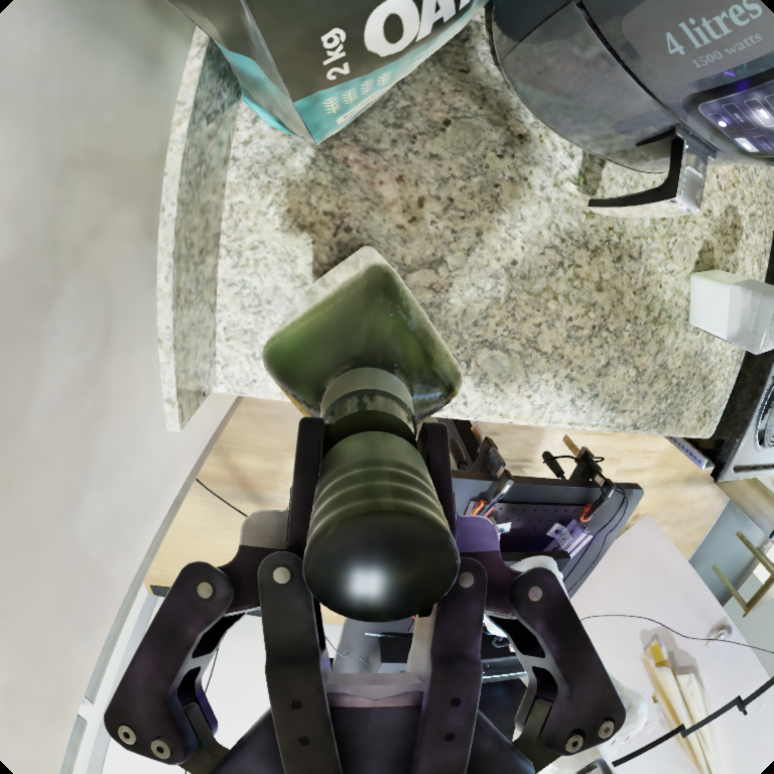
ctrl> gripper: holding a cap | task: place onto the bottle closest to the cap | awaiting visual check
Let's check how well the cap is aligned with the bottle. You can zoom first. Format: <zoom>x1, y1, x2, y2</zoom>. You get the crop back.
<zoom>190, 340, 490, 640</zoom>
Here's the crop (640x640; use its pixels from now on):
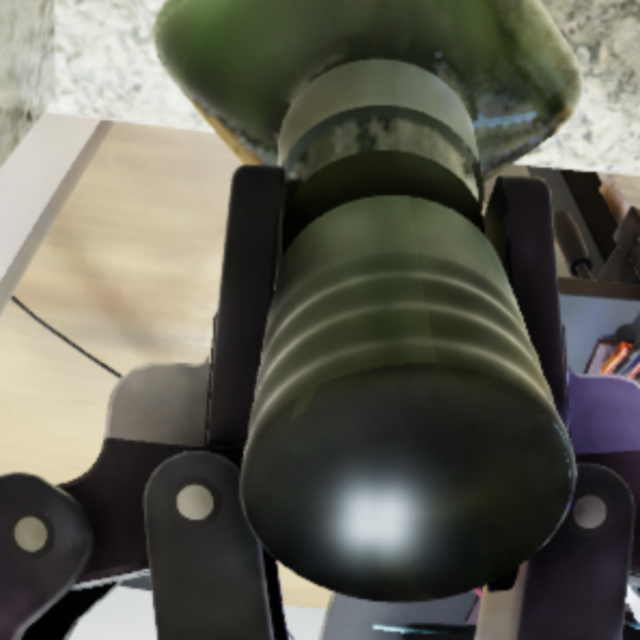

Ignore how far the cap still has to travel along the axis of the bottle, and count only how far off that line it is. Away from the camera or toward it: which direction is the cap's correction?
Toward the camera.

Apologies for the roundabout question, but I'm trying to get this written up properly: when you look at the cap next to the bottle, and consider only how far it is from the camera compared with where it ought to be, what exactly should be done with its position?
Move it closer to the camera

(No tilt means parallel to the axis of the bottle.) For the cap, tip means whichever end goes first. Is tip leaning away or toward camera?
away

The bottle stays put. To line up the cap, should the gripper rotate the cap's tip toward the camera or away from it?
Rotate the tip 9° toward the camera.

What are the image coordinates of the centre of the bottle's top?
(383, 240)

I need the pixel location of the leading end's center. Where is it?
(390, 303)

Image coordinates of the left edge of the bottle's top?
(279, 246)

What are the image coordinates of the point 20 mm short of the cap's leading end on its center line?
(399, 392)

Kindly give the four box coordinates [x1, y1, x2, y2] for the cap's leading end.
[273, 195, 506, 396]

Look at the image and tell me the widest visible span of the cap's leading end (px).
233

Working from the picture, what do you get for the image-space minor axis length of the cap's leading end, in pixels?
200

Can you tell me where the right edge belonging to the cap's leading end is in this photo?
(506, 293)

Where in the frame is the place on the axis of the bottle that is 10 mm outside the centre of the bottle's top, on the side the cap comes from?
(386, 286)

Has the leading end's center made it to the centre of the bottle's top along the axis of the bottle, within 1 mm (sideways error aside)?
No

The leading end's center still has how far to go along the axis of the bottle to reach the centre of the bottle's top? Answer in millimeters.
6 mm

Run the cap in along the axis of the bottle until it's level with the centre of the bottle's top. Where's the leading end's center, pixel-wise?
(388, 276)
